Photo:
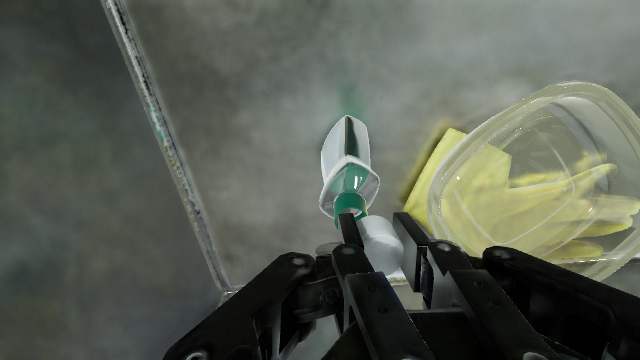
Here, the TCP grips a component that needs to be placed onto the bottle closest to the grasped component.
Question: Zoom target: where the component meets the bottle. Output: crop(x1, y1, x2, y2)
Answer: crop(270, 110, 450, 290)
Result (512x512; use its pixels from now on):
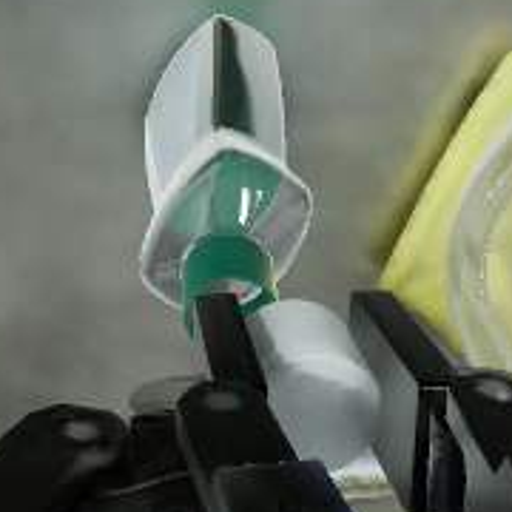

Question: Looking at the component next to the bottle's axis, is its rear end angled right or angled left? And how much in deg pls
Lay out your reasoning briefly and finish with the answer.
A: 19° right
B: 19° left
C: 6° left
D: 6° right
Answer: Leading end at (288, 358)
10 mm back along its center line: (300, 389)
If it were straight, that would be at (294, 396)
The difference has a component of 6.9 px right
At about 6.12 px/mm, that's 6.9 / 6.12 = 1.1 mm
Its rear end leans asin(1.1 / 10) = 6° that way, so its leading end points left
So: D

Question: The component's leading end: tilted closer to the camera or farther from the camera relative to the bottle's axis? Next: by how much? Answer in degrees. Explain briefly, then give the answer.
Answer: If it were straight, the component would be seen about 39° from end-on
It's seen about 32° from end-on
Its rear end leans 39 - 32 = 7° closer to the camera, so its leading end points farther from the camera
So: farther, 7°

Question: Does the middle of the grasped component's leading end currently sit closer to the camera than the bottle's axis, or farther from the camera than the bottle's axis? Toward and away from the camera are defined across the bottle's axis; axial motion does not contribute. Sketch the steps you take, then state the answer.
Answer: Leading end at (288, 358), bottle at (231, 316)
Gap along the axis ≈ 30.1 mm
Pushed straight on, it lands at (271, 263)
Its miss has a component of 47.4 px closer to the camera
Scale that way ≈ 4.02 px/mm
Offset = 47.4 / 4.02 = 11.8 mm
So: closer

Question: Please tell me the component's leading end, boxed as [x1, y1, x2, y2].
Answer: [223, 299, 352, 415]

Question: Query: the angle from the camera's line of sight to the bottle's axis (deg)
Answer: 36°

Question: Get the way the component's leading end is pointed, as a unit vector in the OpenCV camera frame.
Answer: [-0.07, -0.35, 0.94]
